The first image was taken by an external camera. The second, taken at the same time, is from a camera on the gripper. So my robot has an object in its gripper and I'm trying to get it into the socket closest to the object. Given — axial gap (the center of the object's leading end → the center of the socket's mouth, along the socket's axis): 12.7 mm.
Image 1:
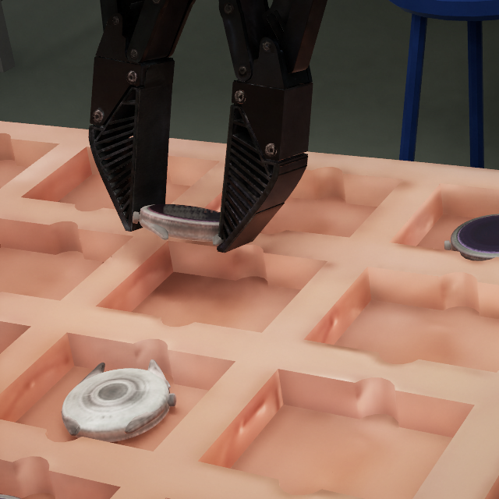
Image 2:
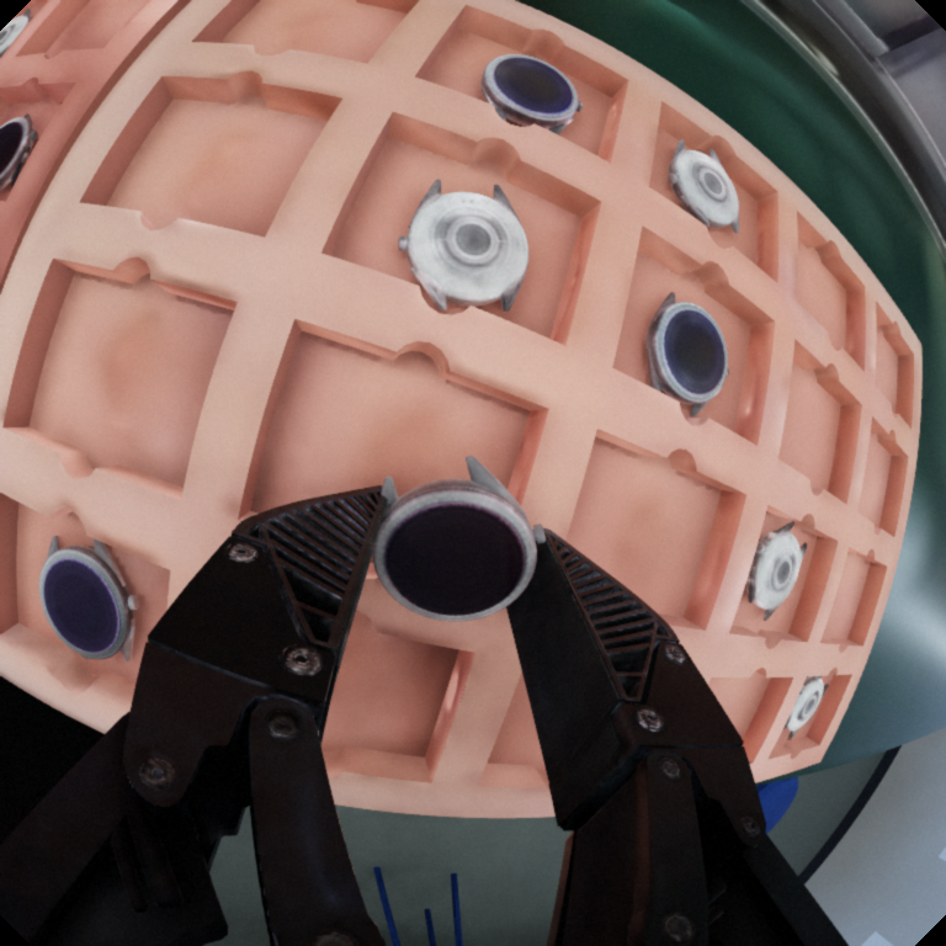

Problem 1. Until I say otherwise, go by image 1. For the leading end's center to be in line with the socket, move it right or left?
right

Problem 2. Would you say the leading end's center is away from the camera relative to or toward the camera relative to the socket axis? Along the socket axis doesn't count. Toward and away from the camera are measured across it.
away

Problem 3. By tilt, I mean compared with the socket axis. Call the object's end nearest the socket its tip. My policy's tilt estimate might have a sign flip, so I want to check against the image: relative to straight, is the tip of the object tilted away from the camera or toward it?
The tip is tilted toward the camera.

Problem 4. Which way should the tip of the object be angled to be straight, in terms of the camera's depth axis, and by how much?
Away from the camera, 15°

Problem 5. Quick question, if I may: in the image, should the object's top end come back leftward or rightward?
It should come back 17° leftward.

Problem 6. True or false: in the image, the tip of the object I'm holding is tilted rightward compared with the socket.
False
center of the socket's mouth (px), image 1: (212, 284)
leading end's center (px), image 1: (186, 235)
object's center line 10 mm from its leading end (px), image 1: (189, 212)
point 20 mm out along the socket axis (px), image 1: (204, 242)
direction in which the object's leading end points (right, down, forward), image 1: [-0.14, 0.97, 0.18]
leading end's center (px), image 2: (454, 542)
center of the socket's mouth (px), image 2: (396, 462)
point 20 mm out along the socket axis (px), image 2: (403, 467)
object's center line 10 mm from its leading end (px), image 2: (454, 564)
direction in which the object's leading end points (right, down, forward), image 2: [-0.03, -0.42, 0.91]
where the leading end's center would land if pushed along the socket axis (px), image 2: (445, 532)
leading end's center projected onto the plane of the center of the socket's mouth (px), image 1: (191, 261)
